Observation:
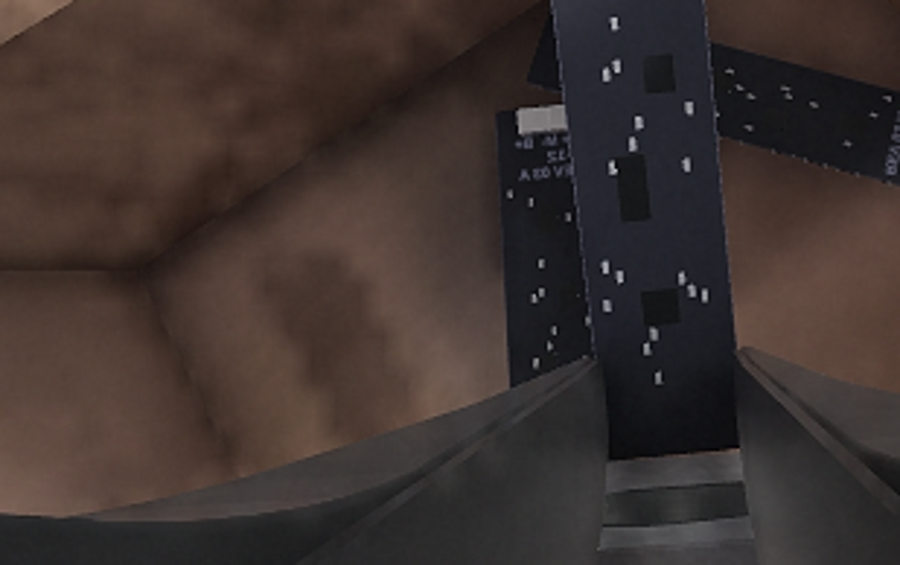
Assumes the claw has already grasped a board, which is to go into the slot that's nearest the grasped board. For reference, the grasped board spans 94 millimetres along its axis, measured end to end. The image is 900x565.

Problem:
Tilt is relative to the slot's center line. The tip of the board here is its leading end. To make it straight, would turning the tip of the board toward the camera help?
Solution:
Yes
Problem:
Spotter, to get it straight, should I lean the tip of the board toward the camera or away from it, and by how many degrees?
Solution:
Toward the camera, 3°
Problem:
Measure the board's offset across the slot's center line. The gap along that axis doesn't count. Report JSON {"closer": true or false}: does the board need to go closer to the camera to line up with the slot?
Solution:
{"closer": true}
